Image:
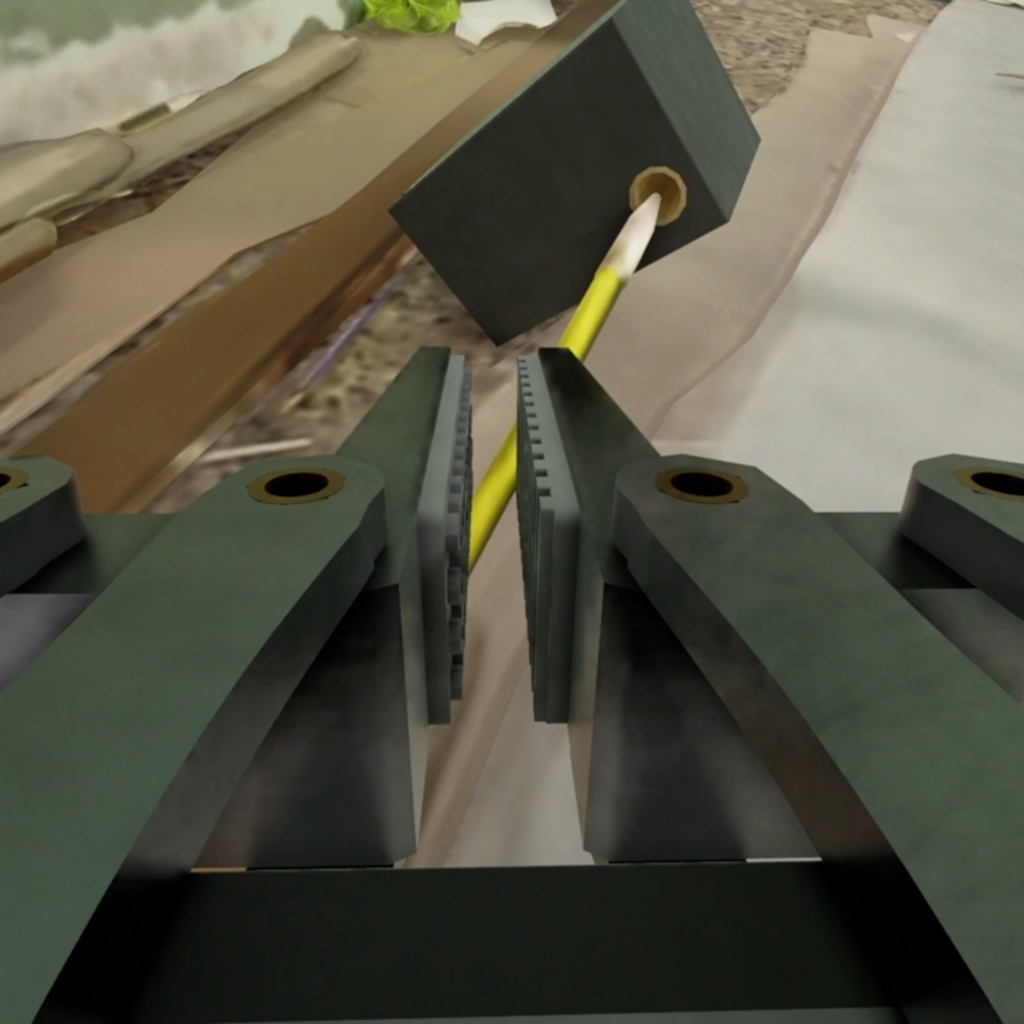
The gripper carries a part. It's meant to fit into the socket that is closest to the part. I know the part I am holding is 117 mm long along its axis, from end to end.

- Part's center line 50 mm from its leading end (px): (550, 389)
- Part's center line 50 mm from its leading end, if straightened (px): (577, 339)
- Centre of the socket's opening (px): (657, 197)
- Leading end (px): (656, 197)
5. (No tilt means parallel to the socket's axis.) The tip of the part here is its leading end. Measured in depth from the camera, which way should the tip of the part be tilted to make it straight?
Away from the camera
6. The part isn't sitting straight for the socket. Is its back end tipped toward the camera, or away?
Away
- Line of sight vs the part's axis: 42.1°
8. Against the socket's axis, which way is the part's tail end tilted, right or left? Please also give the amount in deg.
0.0°
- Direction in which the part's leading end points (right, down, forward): [0.43, -0.82, 0.38]
